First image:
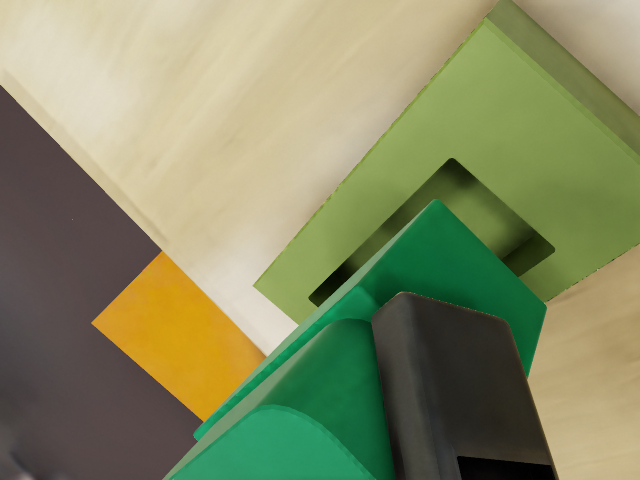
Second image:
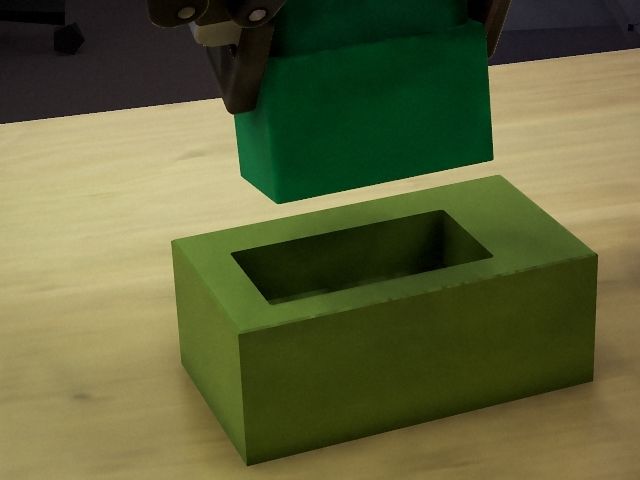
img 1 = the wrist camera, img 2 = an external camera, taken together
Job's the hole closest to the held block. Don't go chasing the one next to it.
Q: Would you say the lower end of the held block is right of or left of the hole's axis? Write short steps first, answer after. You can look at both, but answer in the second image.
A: Leading end at (366, 168), hole at (361, 254)
Gap along the axis ≈ 25.4 mm
Pushed straight in, it lands at (368, 251)
Its miss has a component of 7.7 px right
Scale that way ≈ 3.59 px/mm
Offset = 7.7 / 3.59 = 2.1 mm
=> Right
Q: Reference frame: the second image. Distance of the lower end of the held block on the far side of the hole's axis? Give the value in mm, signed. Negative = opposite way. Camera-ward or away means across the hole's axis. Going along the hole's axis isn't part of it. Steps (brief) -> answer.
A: The second image: leading end at (366, 168), hole at (361, 254)
The first image: leading end at (394, 327), hole at (415, 277)
Let g be the gap along the axis, d the offset away from the second image's camera, and s the offset to the right in the second image
s ≈ 2.1 mm
In the second image it looks 23.6 mm out along the axis: 0.89 g + 0.45 d = 23.6
In the first image it looks 12.7 mm out along the axis: 0.59 g - 0.56 d - 0.58 s = 12.7
Solving: g = 25.5 mm, d = 2.0 mm
=> 2.0
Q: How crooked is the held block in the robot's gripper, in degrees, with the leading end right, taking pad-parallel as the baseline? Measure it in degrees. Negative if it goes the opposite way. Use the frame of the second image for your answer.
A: -2
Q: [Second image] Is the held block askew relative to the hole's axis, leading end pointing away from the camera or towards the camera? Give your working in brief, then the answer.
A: Leading end at (366, 168)
30 mm back along its center line: (356, 60)
If it were straight, that would be at (363, 64)
The difference has a component of 4.9 px away from the camera
At about 1.33 px/mm, that's 4.9 / 1.33 = 3.7 mm
Its tail end leans asin(3.7 / 30) = 7° that way, so its leading end points towards the camera
=> Towards
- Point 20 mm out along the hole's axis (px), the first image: (396, 321)
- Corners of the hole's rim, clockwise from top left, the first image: (306, 298), (451, 156), (557, 250), (388, 367)
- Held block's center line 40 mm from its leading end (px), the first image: (310, 447)
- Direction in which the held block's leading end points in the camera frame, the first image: [0.48, -0.40, 0.78]
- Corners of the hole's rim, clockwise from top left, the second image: (229, 252), (442, 209), (494, 256), (270, 305)
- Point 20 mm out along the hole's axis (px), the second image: (359, 189)
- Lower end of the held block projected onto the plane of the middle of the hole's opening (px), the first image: (418, 269)
